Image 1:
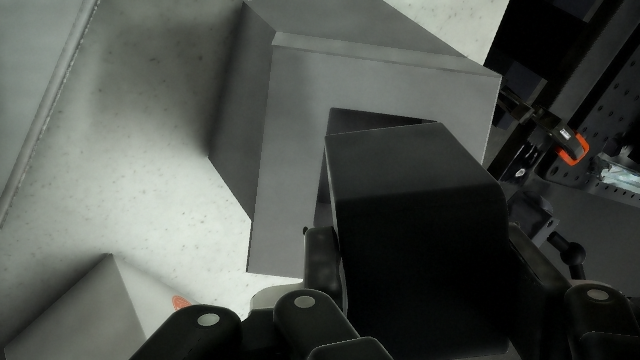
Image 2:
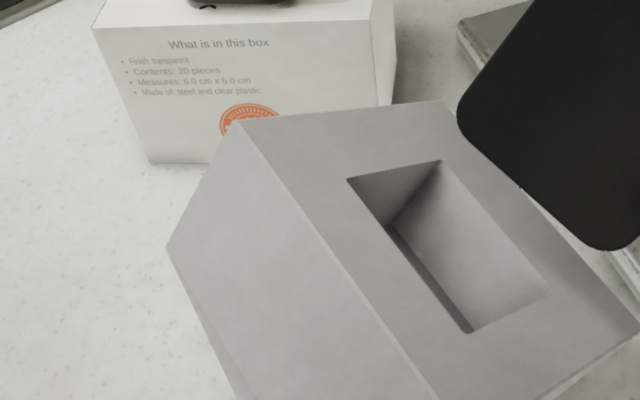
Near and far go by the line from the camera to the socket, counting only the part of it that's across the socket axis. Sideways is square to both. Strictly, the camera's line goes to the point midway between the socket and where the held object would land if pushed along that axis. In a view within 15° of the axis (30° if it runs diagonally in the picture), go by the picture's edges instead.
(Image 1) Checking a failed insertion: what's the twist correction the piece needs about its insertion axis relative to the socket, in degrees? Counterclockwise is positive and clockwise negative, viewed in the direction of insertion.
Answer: -14.1°
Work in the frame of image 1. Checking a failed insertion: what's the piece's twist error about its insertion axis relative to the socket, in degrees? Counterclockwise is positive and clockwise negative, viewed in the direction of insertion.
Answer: 14.1°
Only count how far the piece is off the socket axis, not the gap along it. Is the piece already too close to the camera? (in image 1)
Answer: Yes
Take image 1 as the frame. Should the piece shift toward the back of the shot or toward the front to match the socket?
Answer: Toward the back
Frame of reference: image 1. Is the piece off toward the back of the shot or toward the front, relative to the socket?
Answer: Toward the front
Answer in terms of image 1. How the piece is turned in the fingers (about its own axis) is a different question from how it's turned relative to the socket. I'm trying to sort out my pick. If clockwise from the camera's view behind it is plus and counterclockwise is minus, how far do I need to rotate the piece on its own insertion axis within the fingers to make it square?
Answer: 6.0°
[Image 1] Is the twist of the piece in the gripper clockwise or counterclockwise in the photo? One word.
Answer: counterclockwise
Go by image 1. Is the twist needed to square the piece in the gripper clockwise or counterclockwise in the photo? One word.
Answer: clockwise
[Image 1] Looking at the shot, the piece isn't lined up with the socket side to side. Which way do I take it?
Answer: Left
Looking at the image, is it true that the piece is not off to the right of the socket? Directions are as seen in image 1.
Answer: No
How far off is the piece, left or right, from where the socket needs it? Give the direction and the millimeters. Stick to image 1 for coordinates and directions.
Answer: 2.4 mm right
